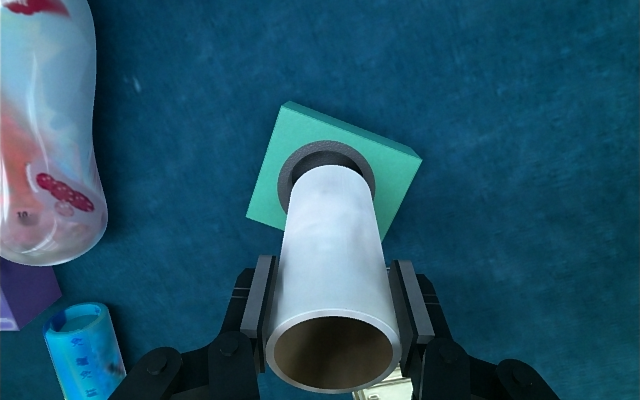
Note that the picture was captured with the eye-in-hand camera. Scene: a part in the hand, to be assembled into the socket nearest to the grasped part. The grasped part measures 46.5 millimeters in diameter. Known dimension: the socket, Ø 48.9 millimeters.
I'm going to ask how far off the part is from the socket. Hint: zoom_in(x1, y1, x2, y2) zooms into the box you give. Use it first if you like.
zoom_in(140, 80, 430, 370)
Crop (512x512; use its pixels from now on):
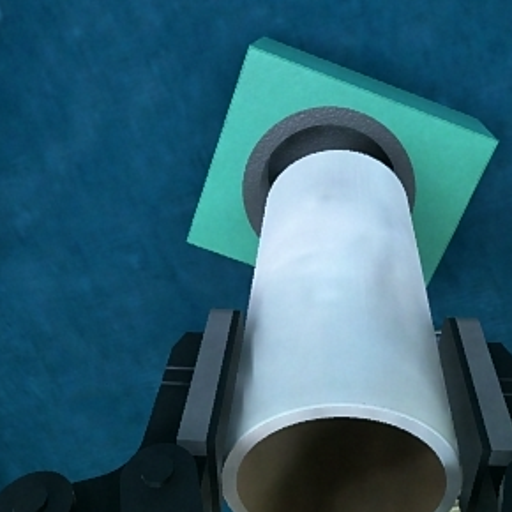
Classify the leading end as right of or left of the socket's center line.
right
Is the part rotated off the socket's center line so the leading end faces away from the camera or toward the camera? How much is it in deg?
toward, 11.9°
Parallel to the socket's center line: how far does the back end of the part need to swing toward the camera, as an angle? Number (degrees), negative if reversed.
+11.9
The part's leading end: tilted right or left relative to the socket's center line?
left
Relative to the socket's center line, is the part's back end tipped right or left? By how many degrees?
right, 2.2°
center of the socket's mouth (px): (328, 193)
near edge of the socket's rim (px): (333, 124)
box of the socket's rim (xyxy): [259, 124, 398, 257]
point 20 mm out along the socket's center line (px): (326, 213)
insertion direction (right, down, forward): [0.05, -0.34, 0.94]
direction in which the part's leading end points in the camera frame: [0.02, -0.53, 0.85]
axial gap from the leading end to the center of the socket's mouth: 17.3 mm
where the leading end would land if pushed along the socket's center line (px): (337, 197)
